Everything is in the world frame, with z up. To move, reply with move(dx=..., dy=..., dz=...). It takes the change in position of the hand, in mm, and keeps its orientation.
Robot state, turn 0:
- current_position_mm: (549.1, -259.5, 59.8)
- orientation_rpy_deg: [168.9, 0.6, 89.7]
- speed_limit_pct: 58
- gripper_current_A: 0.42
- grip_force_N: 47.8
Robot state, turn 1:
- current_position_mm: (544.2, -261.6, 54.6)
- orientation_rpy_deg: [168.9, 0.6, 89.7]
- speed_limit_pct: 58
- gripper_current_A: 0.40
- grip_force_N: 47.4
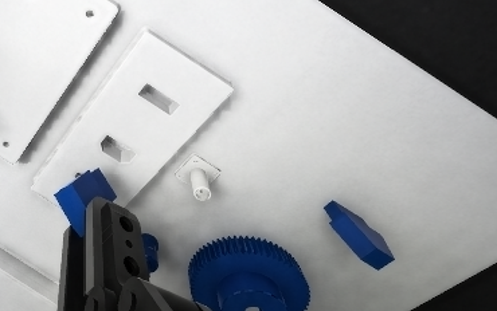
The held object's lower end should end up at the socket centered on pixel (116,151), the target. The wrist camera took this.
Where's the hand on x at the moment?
544.2 mm

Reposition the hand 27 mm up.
move(dx=0.0, dy=0.0, dz=27.0)

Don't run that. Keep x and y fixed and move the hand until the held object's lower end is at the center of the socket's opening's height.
move(dx=0.0, dy=0.0, dz=-13.5)
